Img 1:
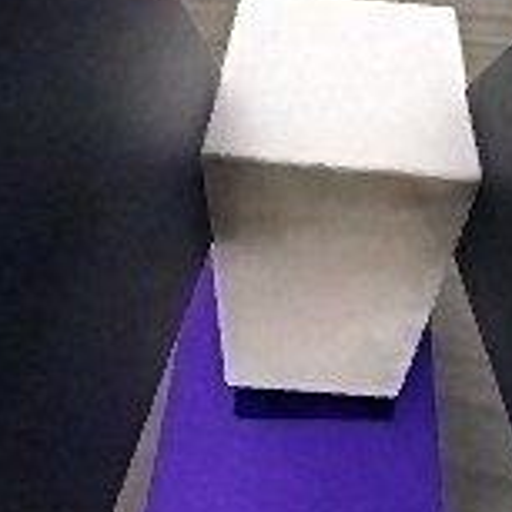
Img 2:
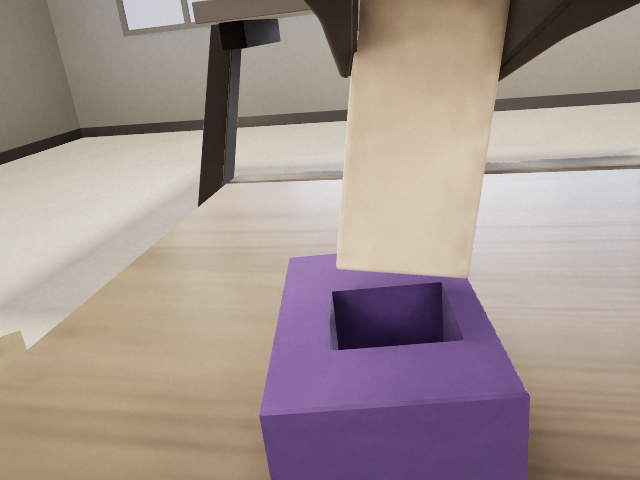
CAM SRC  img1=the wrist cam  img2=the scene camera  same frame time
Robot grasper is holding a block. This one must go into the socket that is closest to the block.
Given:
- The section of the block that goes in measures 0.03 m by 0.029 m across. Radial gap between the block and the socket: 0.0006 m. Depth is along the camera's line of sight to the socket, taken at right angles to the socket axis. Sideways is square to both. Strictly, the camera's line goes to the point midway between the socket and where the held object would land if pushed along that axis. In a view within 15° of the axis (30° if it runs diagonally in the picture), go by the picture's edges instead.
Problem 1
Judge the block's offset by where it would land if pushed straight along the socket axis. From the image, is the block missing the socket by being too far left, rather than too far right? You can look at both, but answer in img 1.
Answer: No

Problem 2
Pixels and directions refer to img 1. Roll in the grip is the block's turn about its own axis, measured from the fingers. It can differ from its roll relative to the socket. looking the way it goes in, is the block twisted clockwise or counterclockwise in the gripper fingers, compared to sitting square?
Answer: clockwise

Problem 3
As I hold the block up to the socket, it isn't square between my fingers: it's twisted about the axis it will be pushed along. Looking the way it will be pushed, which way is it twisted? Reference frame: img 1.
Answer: Clockwise

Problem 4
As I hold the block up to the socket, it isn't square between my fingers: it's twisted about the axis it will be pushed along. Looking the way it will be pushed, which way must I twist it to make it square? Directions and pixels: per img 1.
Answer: Counterclockwise

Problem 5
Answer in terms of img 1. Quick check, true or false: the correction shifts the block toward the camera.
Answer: False

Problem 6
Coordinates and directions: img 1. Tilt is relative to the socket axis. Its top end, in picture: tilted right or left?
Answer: right

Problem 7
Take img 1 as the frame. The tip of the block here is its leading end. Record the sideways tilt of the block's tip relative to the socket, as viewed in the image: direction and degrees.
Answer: Left, 13°

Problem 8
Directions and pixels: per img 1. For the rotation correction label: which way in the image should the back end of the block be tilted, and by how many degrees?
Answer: Left, 13°
